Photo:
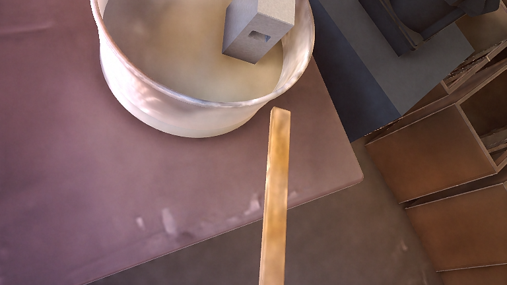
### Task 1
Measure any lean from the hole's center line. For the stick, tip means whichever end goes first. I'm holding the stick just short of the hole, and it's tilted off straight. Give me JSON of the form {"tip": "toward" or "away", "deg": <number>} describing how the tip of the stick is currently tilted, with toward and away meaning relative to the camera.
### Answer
{"tip": "away", "deg": 13.2}
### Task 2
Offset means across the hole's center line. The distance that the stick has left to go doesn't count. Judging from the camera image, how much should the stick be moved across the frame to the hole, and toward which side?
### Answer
14.3 mm toward the left
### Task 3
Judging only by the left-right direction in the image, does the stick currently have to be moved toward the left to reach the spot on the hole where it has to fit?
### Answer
Yes
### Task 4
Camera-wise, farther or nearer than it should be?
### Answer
Nearer
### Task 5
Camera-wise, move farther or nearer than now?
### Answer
Farther
